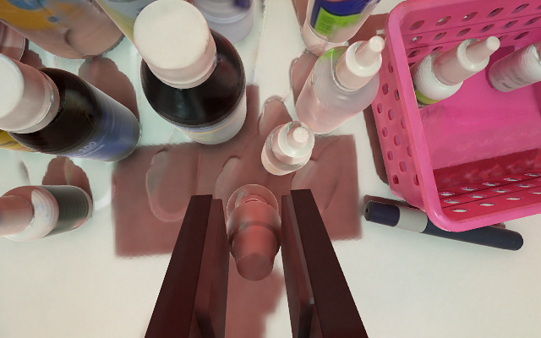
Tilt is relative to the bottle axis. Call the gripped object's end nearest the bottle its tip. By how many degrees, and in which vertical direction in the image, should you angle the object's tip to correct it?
21° down

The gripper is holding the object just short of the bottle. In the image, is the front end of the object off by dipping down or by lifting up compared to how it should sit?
up

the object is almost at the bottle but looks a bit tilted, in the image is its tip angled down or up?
its tip is angled up.
